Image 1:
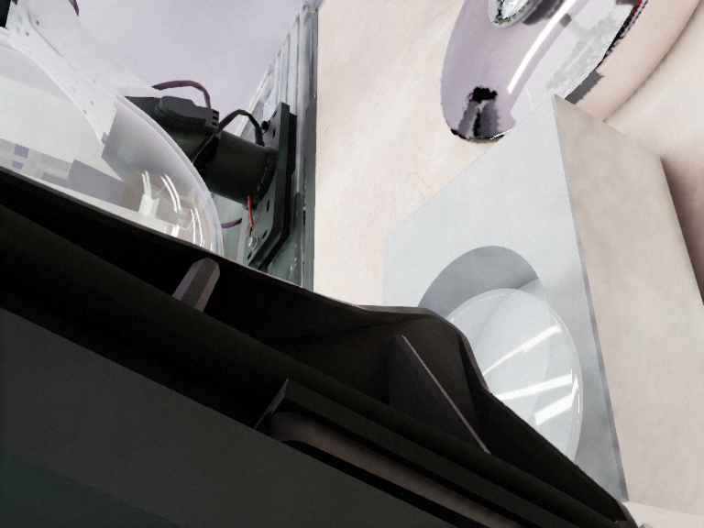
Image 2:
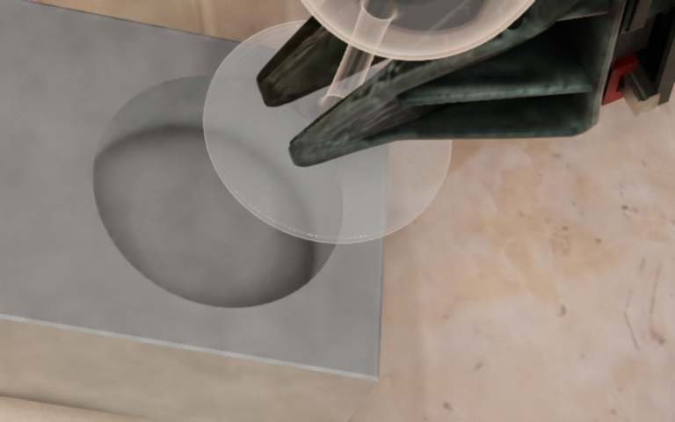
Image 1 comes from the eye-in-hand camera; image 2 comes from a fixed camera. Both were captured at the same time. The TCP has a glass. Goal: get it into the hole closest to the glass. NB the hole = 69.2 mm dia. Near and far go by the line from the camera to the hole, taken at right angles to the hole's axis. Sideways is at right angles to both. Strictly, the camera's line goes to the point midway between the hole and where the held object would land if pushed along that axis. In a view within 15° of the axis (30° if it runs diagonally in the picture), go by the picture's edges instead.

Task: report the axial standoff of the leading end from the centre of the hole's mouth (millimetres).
12
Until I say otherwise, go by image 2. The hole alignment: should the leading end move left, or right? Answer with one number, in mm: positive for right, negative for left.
-17
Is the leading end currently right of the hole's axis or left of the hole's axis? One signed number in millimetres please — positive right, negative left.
17
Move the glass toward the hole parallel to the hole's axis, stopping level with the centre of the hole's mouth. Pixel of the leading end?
(315, 151)
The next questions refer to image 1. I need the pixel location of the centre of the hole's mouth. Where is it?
(462, 354)
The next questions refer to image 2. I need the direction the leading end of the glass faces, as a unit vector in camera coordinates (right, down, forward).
[-0.21, 0.46, 0.87]
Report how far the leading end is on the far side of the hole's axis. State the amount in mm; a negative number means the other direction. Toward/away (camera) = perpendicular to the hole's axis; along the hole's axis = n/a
26
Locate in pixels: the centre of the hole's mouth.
(219, 189)
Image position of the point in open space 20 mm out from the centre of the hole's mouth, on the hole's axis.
(238, 155)
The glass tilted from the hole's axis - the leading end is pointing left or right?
right
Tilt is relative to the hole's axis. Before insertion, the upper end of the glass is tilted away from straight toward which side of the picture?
Left
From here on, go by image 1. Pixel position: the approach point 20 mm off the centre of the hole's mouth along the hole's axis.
(407, 337)
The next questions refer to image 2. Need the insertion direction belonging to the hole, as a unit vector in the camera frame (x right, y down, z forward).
[-0.29, 0.43, 0.85]
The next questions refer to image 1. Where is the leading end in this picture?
(474, 418)
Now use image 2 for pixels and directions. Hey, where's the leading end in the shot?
(327, 132)
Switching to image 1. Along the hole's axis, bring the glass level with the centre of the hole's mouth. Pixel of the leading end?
(509, 427)
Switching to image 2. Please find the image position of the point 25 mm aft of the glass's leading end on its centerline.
(346, 86)
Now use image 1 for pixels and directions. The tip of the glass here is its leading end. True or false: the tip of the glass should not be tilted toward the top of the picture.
False
